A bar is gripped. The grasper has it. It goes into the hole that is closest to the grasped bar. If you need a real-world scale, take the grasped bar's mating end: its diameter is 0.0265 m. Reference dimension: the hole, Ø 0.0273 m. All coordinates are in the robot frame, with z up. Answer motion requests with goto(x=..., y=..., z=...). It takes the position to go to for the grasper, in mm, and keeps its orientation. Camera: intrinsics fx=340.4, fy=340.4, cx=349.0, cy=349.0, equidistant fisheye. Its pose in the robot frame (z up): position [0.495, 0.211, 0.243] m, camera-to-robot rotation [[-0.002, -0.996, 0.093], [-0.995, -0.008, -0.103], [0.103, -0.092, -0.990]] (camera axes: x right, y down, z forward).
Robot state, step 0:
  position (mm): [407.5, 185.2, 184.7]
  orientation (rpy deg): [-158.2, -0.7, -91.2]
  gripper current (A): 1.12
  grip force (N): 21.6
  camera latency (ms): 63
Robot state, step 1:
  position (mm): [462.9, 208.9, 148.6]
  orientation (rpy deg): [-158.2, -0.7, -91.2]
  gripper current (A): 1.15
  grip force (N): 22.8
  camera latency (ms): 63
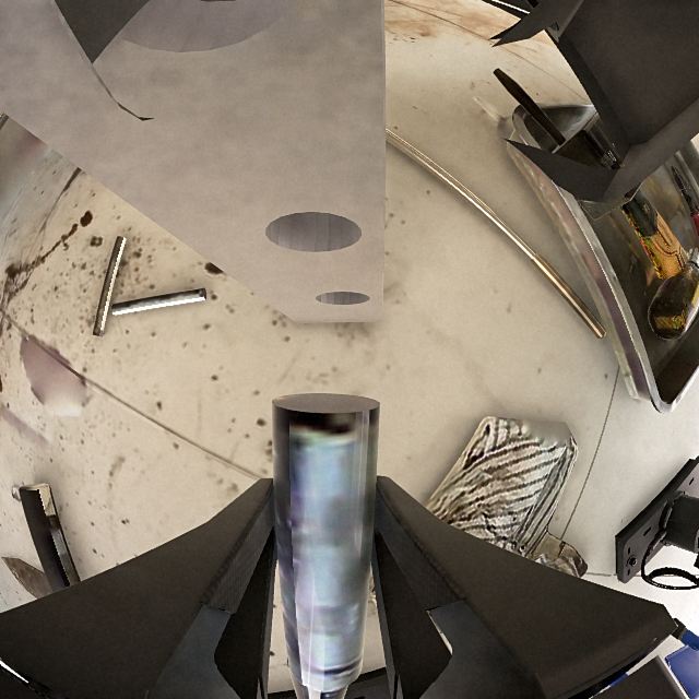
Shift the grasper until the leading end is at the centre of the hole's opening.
goto(x=509.3, y=212.7, z=142.6)
